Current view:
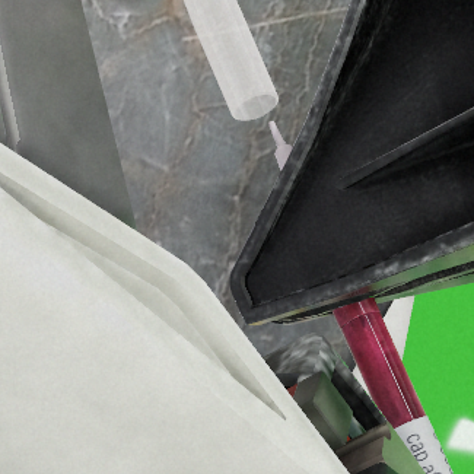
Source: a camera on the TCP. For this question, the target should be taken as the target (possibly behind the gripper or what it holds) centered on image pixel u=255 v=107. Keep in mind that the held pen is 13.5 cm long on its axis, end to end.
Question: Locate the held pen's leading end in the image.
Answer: (271, 122)

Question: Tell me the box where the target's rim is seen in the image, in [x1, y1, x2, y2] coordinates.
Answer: [235, 94, 276, 120]

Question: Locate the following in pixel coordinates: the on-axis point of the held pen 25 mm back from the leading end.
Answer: (315, 221)

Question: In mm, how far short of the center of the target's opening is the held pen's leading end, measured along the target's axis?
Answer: 4.1 mm

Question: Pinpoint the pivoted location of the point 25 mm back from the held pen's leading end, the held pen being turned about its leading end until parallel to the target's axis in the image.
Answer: (314, 222)

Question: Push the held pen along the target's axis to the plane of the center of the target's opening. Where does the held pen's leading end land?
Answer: (264, 106)

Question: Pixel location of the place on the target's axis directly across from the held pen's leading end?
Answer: (262, 124)

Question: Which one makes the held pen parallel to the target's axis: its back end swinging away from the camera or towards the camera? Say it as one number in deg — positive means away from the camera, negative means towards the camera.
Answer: +1.1

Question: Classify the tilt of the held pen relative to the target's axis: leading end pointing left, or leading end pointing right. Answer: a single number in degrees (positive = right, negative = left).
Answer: -0.9

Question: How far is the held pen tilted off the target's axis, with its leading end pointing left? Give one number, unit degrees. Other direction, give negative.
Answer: +0.9
